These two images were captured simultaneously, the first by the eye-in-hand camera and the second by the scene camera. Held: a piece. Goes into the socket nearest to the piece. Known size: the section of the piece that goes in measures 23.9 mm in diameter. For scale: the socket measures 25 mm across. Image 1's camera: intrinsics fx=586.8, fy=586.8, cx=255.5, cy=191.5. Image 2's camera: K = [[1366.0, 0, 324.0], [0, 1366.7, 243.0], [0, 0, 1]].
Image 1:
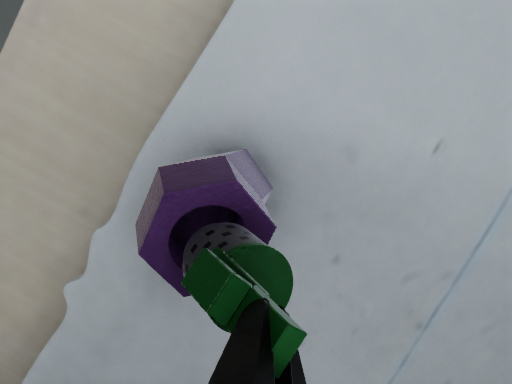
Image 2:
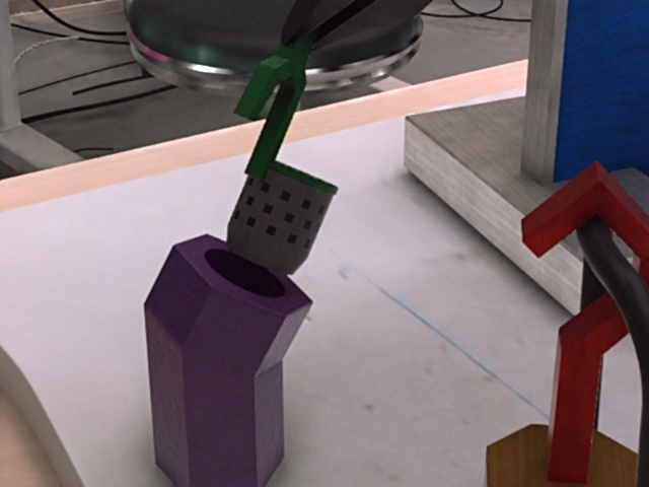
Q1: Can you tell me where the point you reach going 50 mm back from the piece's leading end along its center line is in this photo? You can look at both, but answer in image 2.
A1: x=328, y=94

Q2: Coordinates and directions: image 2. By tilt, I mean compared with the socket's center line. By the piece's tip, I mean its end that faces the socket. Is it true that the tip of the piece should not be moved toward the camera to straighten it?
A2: Yes

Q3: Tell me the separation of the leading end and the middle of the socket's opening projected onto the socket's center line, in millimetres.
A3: 5 mm

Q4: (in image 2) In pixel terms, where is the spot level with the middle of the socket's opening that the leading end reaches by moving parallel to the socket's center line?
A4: x=251, y=276

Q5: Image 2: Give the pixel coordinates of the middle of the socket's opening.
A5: x=245, y=272

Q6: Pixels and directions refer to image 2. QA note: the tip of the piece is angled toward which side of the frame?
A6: Right

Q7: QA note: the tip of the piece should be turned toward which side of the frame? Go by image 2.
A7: Left

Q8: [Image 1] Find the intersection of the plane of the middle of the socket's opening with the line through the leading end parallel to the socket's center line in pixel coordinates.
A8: x=212, y=246

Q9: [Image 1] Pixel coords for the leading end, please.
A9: x=214, y=254

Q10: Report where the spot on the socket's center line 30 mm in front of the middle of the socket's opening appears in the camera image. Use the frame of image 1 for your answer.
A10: x=227, y=299

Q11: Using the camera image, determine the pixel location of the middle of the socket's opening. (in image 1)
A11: x=209, y=241

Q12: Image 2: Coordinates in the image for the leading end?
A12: x=259, y=261

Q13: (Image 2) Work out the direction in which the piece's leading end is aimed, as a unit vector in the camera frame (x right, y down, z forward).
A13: [-0.38, 0.92, 0.06]

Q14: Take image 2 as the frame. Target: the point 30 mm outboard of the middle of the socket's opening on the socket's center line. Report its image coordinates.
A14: x=293, y=180

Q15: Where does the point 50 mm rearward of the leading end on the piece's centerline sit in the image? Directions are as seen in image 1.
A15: x=290, y=330

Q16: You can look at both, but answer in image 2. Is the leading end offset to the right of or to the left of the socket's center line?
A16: Right

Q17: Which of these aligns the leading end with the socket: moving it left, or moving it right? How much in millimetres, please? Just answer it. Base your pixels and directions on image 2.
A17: Left, 2 mm
